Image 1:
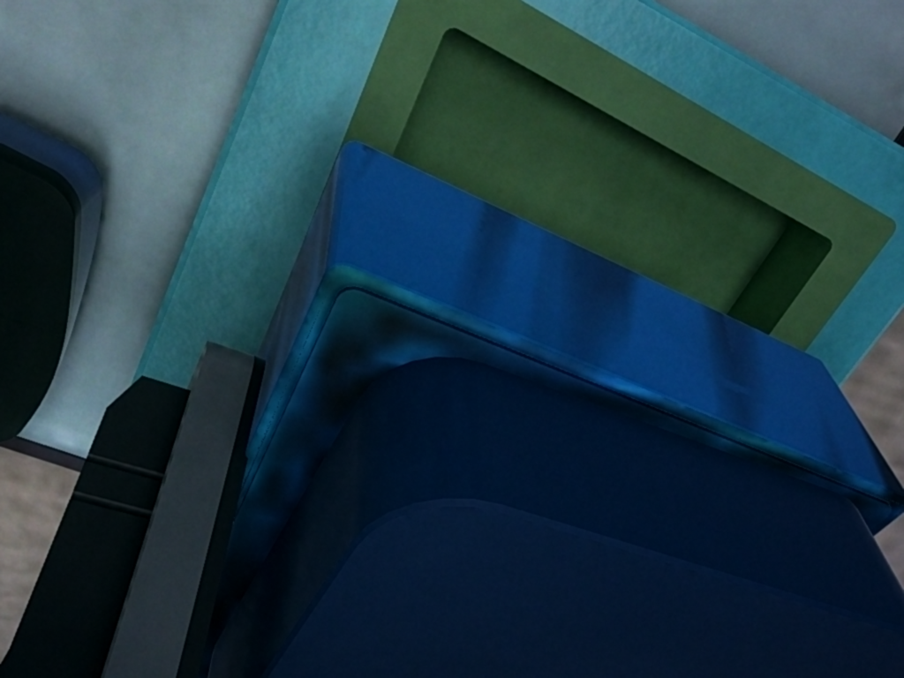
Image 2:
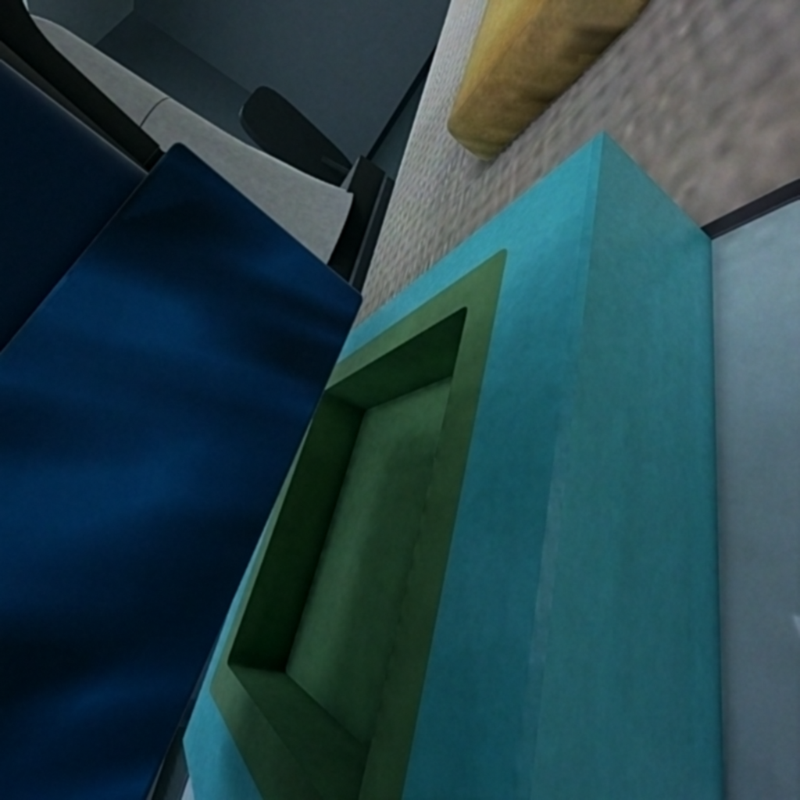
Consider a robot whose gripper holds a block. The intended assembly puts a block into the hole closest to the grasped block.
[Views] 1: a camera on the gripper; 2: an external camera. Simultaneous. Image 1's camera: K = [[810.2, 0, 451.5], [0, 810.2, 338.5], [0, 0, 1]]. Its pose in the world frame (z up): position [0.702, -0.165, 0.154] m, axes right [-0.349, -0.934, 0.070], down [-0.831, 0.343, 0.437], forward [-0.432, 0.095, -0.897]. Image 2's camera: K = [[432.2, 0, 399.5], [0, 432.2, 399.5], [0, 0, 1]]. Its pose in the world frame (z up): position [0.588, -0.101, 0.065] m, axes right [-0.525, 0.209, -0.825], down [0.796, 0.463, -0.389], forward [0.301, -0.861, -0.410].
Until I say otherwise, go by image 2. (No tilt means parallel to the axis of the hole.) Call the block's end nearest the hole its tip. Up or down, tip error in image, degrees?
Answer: Down 5°
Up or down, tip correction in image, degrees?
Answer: Up 5°
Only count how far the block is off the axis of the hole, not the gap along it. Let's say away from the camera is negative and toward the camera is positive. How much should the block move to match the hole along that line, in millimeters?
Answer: -9.7 mm
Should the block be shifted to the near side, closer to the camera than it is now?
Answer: No
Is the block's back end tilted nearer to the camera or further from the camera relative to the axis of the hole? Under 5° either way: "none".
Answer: Nearer
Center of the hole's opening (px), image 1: (546, 325)
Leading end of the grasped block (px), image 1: (483, 438)
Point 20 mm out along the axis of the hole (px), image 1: (571, 383)
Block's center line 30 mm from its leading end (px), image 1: (505, 637)
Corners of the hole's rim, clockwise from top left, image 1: (450, 26), (840, 235), (618, 542), (268, 411)
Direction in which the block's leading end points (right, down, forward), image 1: [-0.05, -0.62, 0.79]
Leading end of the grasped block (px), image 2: (158, 535)
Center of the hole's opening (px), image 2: (326, 515)
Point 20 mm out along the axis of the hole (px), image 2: (226, 484)
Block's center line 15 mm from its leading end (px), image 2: (43, 497)
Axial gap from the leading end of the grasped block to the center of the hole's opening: 27.6 mm
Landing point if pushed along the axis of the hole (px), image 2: (327, 576)
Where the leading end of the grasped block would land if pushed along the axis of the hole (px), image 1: (465, 347)
